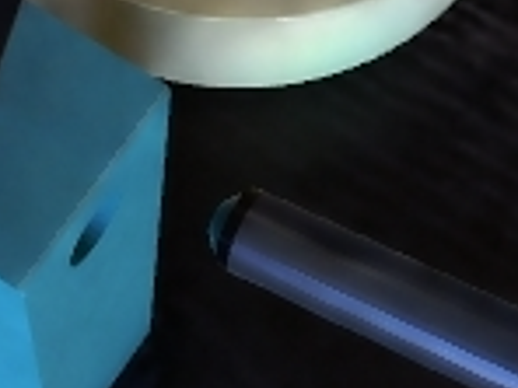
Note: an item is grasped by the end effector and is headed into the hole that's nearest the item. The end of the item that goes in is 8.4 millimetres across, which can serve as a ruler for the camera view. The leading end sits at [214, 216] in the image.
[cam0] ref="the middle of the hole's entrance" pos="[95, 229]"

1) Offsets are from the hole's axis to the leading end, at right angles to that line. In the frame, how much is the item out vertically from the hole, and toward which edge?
7 mm, toward the top edge

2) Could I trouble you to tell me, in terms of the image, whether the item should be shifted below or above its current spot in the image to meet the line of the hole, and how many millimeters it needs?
Below, 7 mm

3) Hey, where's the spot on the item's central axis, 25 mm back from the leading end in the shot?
[457, 329]

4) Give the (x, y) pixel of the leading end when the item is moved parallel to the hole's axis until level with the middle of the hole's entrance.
[129, 163]

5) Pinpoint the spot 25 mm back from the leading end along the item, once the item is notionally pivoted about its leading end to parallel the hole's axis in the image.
[441, 357]

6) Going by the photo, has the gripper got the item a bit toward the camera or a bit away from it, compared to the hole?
A bit toward the camera, 3 mm.

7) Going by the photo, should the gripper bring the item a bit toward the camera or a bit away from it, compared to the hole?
A bit away from the camera, 3 mm.

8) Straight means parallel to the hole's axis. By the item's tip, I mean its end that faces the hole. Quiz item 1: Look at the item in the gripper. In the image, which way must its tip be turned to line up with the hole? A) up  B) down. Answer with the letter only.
A

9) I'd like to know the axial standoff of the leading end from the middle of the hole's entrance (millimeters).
10 mm

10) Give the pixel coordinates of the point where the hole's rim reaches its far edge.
[103, 233]

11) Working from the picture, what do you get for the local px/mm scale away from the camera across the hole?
2.0

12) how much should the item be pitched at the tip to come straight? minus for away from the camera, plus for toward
+7°

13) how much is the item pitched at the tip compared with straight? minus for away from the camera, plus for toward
-7°

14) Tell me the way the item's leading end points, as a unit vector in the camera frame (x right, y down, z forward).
[-0.84, -0.42, 0.35]

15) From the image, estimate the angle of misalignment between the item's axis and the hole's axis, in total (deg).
9°
